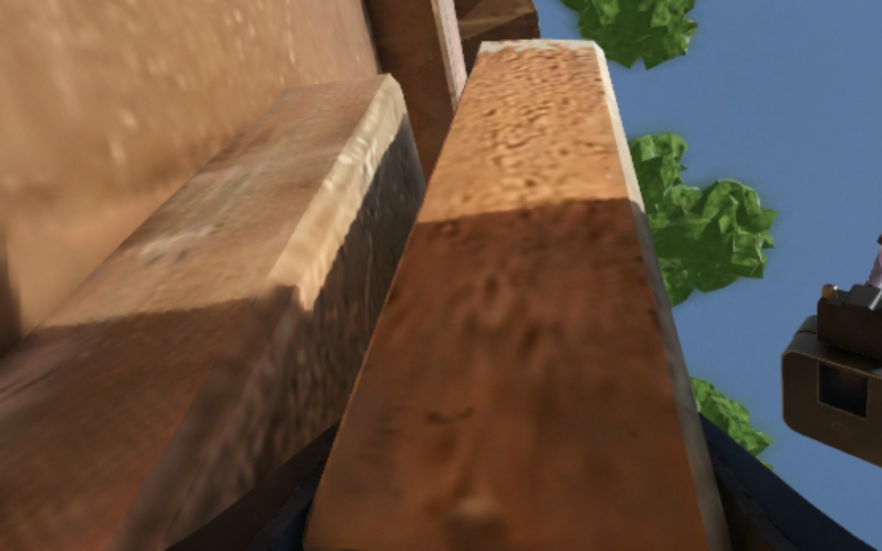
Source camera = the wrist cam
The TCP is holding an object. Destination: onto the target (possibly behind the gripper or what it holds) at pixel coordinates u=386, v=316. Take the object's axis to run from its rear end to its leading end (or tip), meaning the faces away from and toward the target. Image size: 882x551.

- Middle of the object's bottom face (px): (457, 286)
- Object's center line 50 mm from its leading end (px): (617, 289)
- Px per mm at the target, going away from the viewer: 1.0
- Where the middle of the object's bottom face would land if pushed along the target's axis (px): (385, 295)
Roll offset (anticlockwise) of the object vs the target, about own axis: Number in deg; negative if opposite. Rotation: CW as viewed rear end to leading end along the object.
2.0
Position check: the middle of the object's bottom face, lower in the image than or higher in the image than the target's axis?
Higher
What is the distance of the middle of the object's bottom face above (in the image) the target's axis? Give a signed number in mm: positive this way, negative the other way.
7
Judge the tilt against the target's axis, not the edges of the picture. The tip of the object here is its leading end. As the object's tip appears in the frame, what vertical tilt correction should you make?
Tip tilted down
